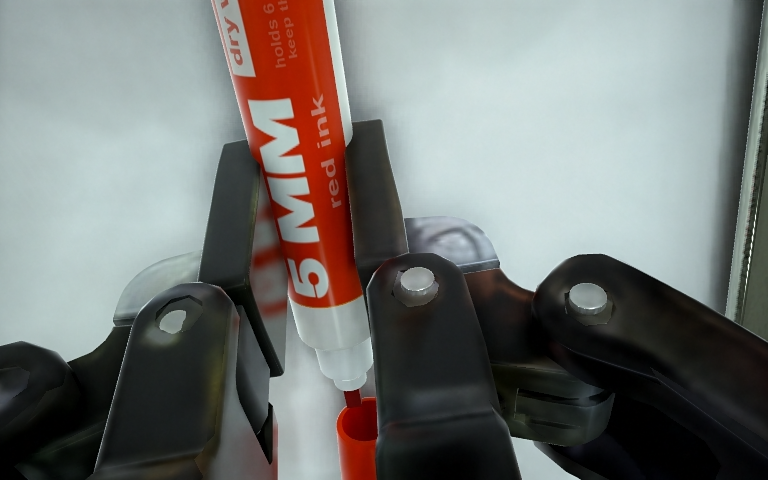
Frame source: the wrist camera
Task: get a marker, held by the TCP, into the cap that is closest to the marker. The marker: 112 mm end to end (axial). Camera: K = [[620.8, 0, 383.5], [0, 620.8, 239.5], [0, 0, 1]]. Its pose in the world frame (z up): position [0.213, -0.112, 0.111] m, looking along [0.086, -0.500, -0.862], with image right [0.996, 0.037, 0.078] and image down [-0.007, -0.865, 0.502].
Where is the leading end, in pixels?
[354, 402]
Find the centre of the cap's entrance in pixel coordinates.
[368, 420]
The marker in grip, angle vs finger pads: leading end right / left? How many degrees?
0 degrees
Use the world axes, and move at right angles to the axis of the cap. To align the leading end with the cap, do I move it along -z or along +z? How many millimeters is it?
-z, 3.8 mm
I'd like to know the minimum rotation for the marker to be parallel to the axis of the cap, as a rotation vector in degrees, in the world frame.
[0, 0, 0]
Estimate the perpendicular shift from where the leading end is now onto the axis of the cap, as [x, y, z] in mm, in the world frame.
[1.8, 0.3, -3.8]
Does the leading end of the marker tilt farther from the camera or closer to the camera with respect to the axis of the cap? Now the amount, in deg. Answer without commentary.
Closer, 1 degree
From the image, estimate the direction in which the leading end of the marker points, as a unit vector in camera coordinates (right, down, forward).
[0.12, 0.86, 0.50]
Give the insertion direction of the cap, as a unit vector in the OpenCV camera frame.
[0.12, 0.85, 0.51]
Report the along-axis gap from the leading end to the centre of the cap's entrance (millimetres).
9.9 mm
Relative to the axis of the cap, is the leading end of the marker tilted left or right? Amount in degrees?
0 degrees
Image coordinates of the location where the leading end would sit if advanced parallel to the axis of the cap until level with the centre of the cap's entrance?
[360, 434]
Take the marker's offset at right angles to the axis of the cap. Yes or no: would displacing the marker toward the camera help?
No
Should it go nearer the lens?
No
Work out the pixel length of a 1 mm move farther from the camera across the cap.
3.3
